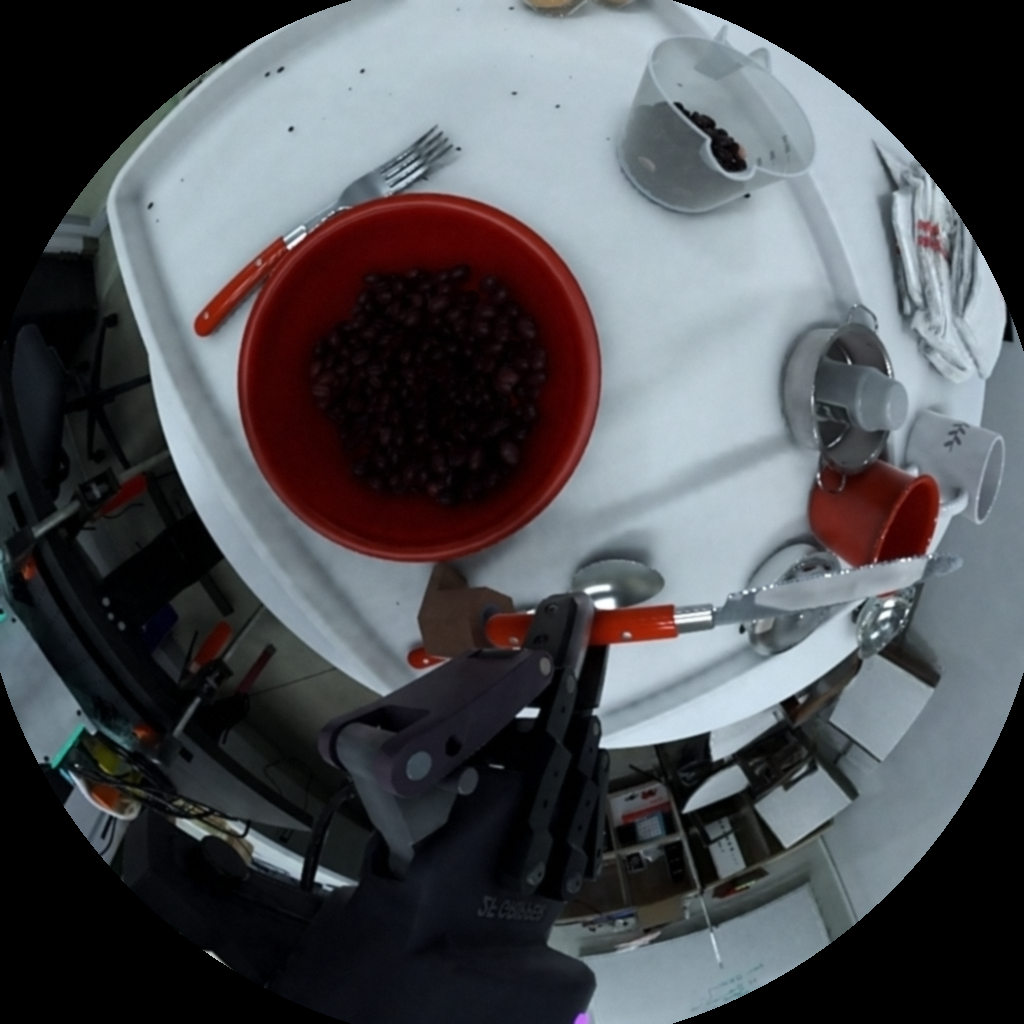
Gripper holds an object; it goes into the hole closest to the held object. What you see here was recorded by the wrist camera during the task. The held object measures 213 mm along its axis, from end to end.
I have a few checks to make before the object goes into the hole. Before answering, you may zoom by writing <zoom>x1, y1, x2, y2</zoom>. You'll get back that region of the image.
<zoom>460, 550, 680, 770</zoom>
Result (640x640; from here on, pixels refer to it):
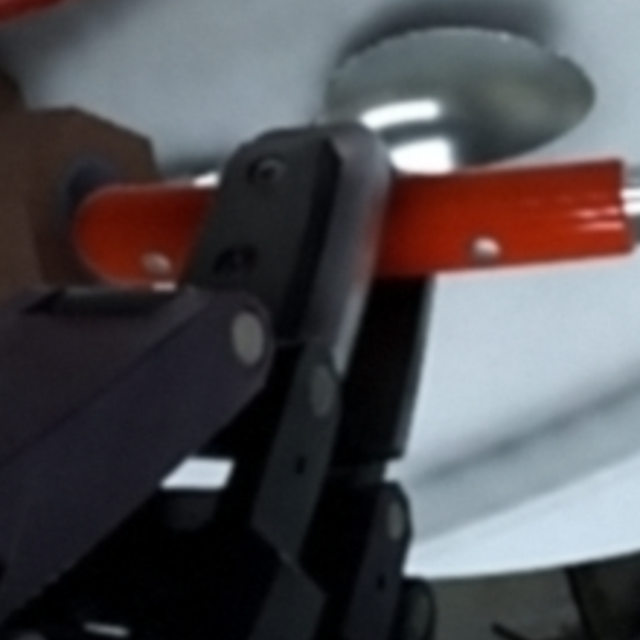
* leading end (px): (83, 236)
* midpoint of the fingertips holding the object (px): (345, 206)
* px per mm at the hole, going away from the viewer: 3.7
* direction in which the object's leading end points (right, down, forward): [-0.84, 0.18, 0.51]
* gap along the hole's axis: 2.6 mm
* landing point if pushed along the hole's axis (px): (71, 236)

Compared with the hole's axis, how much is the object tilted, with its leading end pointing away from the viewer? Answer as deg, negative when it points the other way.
-4

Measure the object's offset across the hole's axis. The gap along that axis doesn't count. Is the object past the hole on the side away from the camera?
No

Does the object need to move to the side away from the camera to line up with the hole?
Yes
